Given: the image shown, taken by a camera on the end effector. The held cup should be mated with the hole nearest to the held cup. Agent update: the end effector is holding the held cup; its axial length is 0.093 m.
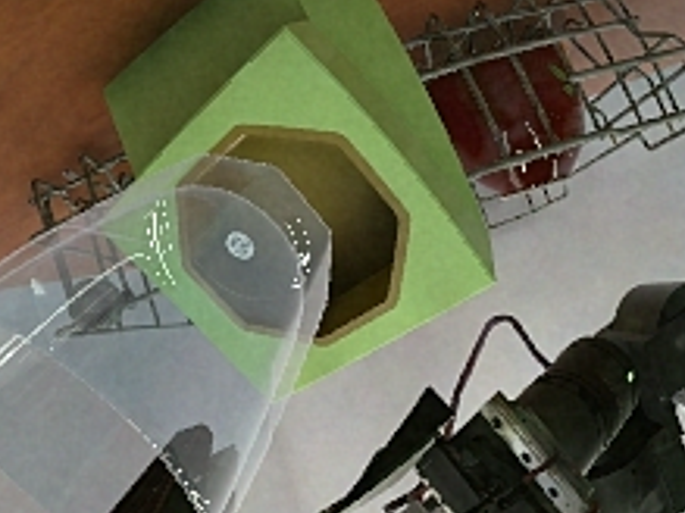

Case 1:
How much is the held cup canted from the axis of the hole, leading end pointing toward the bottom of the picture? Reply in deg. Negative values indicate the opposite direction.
-7

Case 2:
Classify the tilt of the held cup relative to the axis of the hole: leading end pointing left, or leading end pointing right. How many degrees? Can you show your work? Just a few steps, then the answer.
Leading end at (242, 242)
50 mm back along its center line: (156, 339)
If it were straight, that would be at (178, 328)
The difference has a component of 24.9 px left
At about 3.69 px/mm, that's 24.9 / 3.69 = 6.7 mm
Its back end leans asin(6.7 / 50) = 8° that way, so its leading end points right
Answer: Right, 8 degrees

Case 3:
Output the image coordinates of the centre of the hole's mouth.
(286, 242)

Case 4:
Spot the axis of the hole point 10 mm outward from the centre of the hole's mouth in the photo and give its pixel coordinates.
(278, 255)

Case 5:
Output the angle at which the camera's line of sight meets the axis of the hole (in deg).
29 degrees

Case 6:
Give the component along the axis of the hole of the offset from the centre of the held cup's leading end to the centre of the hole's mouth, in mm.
11.7 mm

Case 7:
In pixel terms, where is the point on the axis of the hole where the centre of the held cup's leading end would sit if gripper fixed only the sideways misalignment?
(277, 258)

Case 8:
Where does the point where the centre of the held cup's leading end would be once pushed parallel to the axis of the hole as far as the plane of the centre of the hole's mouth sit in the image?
(253, 228)
